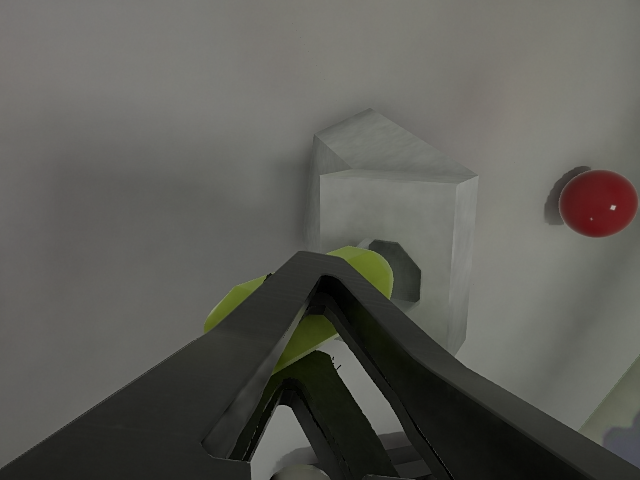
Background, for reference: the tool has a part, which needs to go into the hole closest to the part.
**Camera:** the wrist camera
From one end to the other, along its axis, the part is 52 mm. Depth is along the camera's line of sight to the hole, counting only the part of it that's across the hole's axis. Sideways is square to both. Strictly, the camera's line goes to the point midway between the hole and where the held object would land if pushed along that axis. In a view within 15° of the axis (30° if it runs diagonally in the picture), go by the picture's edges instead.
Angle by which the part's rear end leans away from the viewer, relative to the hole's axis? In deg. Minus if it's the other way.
7
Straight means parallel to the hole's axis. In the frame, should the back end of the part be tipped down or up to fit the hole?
down
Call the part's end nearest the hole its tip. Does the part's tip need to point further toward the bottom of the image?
No
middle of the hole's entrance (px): [380, 280]
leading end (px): [373, 274]
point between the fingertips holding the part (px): [303, 309]
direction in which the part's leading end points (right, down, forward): [0.65, -0.21, 0.73]
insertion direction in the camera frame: [0.52, -0.22, 0.83]
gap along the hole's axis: 1 mm
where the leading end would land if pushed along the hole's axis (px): [375, 273]
